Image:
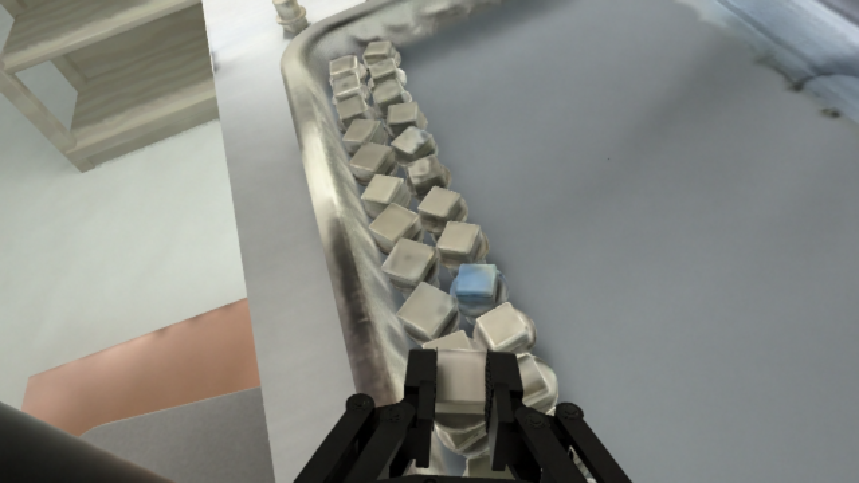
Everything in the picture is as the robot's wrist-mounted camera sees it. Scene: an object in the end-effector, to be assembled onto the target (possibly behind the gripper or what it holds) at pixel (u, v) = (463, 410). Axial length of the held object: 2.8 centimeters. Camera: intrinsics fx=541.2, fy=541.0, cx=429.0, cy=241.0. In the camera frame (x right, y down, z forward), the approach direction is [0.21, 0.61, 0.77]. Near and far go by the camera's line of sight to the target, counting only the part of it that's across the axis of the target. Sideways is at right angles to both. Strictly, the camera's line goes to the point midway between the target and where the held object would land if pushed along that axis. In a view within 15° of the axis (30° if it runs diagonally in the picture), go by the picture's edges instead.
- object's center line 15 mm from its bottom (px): (458, 390)
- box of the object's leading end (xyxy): [428, 380, 483, 435]
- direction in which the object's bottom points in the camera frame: [-0.01, 0.60, 0.80]
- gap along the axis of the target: 15.1 mm
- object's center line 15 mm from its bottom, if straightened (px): (447, 389)
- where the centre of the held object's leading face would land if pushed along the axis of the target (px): (463, 422)
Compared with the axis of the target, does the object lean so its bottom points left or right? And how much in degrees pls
11° left
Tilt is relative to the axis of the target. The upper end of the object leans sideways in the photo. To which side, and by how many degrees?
Right, 11°
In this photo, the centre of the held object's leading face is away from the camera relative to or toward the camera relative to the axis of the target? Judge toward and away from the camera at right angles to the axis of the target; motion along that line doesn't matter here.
toward
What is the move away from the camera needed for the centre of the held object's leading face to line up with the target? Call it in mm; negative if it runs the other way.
3.9
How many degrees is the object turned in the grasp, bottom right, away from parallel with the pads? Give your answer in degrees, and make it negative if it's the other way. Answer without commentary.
0
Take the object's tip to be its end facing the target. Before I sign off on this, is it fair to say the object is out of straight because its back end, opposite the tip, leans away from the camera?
No
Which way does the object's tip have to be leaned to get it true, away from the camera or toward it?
Toward
